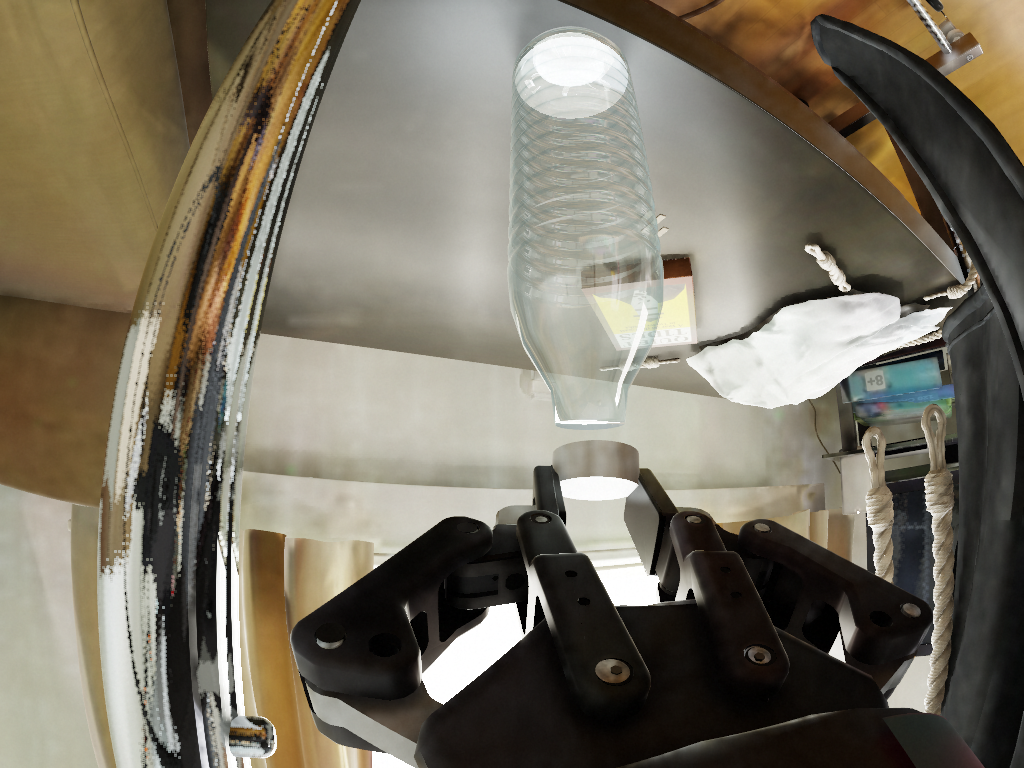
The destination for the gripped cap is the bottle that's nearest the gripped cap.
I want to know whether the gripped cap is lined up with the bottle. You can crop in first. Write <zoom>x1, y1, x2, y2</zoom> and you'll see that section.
<zoom>500, 390, 660, 550</zoom>
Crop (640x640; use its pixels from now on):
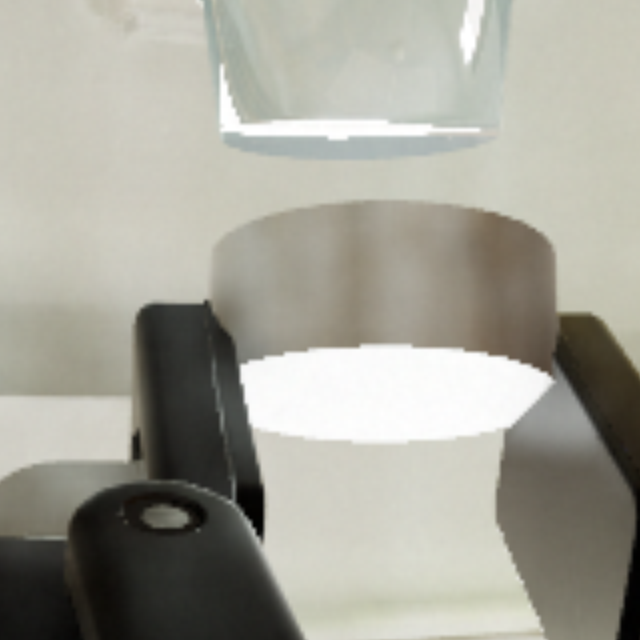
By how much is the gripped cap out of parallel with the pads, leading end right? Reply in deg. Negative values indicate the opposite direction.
1
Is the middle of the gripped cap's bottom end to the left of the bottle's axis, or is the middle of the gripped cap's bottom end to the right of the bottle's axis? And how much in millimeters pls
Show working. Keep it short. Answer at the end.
Leading end at [382, 262], bottle at [361, 136]
Gap along the axis ≈ 11.6 mm
Pushed straight on, it lands at [380, 127]
Its miss has a component of 19.0 px right
Scale that way ≈ 11.44 px/mm
Offset = 19.0 / 11.44 = 1.7 mm
Answer: right, 1.7 mm
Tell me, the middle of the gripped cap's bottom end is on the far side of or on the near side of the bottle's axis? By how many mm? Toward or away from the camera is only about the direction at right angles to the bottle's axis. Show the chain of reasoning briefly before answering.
Leading end at [382, 262], bottle at [361, 136]
Gap along the axis ≈ 11.6 mm
Pushed straight on, it lands at [380, 127]
Its miss has a component of 8.1 px to the near side
Scale that way ≈ 2.07 px/mm
Offset = 8.1 / 2.07 = 3.9 mm
Answer: near side, 3.9 mm
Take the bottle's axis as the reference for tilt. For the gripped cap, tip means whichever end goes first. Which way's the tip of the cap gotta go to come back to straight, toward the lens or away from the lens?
Toward
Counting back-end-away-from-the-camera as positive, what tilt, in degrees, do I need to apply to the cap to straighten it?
13 degrees
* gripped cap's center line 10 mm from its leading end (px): [382, 375]
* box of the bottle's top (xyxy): [218, 108, 503, 160]
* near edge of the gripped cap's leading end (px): [383, 199]
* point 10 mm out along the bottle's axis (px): [363, 249]
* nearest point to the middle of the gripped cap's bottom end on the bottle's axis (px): [363, 267]
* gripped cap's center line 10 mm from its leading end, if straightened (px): [384, 379]
